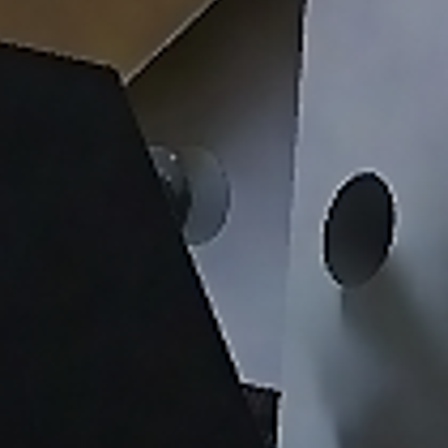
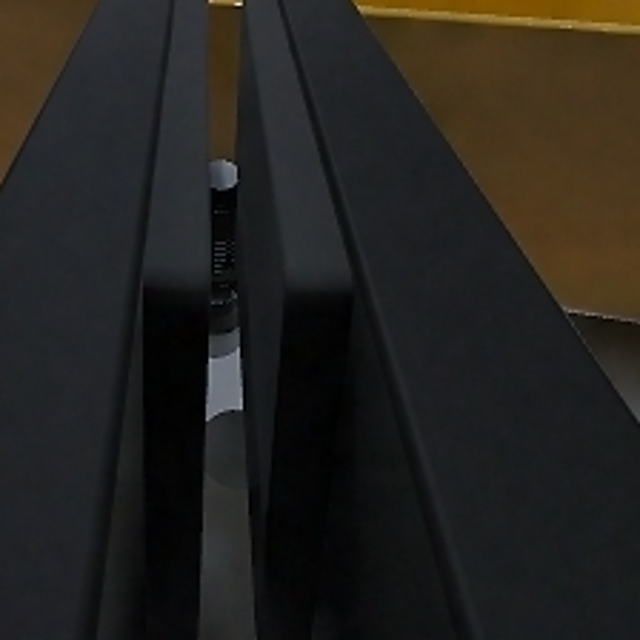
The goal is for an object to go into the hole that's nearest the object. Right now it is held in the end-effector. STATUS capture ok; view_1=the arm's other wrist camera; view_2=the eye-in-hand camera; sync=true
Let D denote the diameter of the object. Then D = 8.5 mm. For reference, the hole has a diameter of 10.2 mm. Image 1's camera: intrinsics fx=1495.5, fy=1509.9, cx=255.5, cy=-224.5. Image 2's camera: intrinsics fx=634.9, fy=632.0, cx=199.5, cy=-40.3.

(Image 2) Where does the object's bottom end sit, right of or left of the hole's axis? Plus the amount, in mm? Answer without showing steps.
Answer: left, 3.4 mm
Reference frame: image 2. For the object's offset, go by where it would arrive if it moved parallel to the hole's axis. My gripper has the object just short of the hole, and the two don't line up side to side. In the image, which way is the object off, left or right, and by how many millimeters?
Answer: Left, 3.4 mm
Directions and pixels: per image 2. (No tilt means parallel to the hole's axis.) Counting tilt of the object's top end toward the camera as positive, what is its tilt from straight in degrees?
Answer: 19.6°
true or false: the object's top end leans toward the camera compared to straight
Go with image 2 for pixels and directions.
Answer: true
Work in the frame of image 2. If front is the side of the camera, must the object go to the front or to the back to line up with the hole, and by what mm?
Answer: To the front, 2.1 mm.
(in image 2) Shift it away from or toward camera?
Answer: Toward
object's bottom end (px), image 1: (197, 195)
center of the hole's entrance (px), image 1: (357, 229)
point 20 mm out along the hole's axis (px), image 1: (178, 177)
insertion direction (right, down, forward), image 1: [0.80, 0.37, 0.48]
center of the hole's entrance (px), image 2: (238, 447)
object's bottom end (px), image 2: (213, 323)
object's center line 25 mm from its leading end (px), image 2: (220, 181)
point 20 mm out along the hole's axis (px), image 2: (243, 302)
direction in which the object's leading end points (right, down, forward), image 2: [-0.02, 0.86, 0.51]
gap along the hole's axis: 15.3 mm
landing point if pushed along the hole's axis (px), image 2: (211, 429)
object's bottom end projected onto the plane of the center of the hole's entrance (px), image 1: (330, 233)
